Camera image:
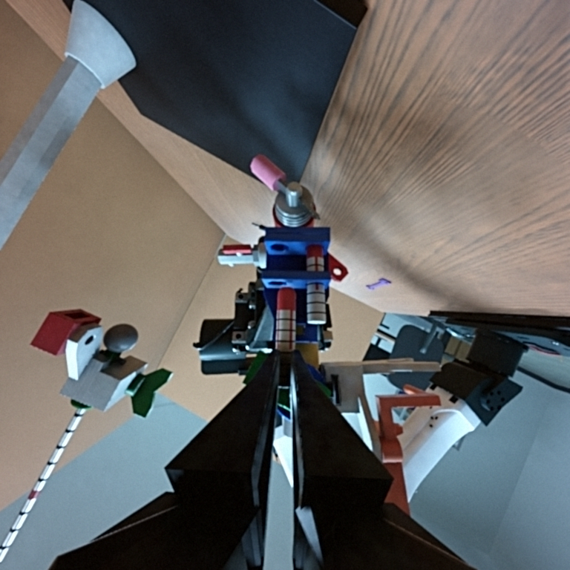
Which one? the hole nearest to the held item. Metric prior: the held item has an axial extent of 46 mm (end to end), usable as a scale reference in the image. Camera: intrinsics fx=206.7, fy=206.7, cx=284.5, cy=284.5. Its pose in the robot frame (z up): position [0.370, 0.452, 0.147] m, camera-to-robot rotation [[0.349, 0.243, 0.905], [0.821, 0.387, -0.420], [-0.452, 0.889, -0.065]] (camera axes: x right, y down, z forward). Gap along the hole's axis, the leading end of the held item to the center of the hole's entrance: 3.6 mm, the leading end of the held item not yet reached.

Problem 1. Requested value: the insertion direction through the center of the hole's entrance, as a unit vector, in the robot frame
[0.00, -0.46, -0.89]
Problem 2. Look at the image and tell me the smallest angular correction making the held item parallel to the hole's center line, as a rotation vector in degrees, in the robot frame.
[0, 1, 0]
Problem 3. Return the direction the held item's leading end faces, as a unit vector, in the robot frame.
[0.01, -0.46, -0.89]
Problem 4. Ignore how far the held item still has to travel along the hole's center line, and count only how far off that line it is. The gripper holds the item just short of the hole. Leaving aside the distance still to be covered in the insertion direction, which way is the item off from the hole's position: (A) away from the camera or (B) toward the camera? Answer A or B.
B
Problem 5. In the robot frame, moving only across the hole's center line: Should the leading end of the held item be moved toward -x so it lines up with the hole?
no
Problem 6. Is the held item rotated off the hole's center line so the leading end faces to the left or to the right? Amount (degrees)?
0°
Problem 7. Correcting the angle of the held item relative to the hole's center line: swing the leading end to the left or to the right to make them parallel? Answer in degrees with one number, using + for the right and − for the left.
0
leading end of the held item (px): (287, 287)
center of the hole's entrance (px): (277, 283)
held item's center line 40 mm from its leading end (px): (284, 371)
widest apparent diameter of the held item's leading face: 15 px
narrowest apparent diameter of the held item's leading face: 4 px
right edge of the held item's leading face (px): (294, 288)
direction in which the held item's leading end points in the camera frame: [0.03, -0.97, 0.26]
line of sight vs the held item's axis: 76°
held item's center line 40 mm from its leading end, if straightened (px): (285, 371)
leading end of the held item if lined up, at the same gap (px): (277, 289)
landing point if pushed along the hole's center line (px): (287, 281)
